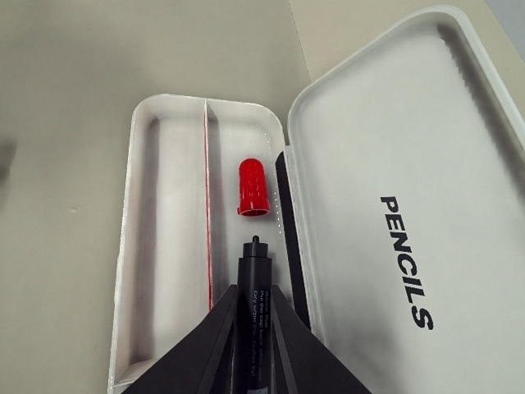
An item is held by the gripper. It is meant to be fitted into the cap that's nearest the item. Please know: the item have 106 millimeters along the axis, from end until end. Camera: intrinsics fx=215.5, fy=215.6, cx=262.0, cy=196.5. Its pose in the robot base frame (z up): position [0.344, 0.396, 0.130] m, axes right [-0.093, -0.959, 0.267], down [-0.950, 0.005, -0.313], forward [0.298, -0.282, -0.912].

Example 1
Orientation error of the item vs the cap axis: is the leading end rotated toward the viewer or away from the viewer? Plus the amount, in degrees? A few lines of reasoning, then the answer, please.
Leading end at x=256, y=235
50 mm back along its center line: x=253, y=340
If it were straight, that would be at x=264, y=338
The difference has a component of 1.3 px toward the viewer
At about 0.69 px/mm, that's 1.3 / 0.69 = 1.9 mm
Its rear end leans asin(1.9 / 50) = 2° that way, so its leading end points away from the viewer
Final answer: away, 2°

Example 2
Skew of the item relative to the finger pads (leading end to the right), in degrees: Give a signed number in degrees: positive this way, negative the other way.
1

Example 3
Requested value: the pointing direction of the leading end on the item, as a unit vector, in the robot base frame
[0.99, -0.12, -0.01]

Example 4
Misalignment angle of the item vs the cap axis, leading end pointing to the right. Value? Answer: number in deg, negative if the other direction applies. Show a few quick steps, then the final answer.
Leading end at x=256, y=235
50 mm back along its center line: x=253, y=340
If it were straight, that would be at x=264, y=338
The difference has a component of 11.7 px to the left
At about 2.09 px/mm, that's 11.7 / 2.09 = 5.6 mm
Its rear end leans asin(5.6 / 50) = 6° that way, so its leading end points to the right
Final answer: 6

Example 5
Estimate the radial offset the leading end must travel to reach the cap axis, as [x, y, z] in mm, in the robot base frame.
[0.0, -0.9, -2.2]

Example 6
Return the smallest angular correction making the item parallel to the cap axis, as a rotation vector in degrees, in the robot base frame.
[0, -1, 7]

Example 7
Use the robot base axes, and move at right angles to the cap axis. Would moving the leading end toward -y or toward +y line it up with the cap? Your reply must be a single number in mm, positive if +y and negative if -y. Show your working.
Move to the right ≈ 0.4 mm, along [0.00, -0.97, 0.25]
Move away from the viewer ≈ 2.3 mm, along [0.00, -0.25, -0.97]
y: 0.4 × -0.97 + 2.3 × -0.25 = -1.0 mm
Final answer: -1.0

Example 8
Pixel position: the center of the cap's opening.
x=254, y=213

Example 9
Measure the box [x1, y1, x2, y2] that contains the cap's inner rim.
[241, 209, 267, 216]

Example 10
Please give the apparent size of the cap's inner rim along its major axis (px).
26 px

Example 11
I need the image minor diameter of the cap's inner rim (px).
6 px

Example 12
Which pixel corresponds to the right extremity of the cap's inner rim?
x=267, y=212

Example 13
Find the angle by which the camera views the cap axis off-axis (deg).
77°

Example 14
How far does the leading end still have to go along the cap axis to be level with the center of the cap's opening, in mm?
13.0 mm

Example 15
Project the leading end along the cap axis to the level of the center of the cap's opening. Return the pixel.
x=254, y=212
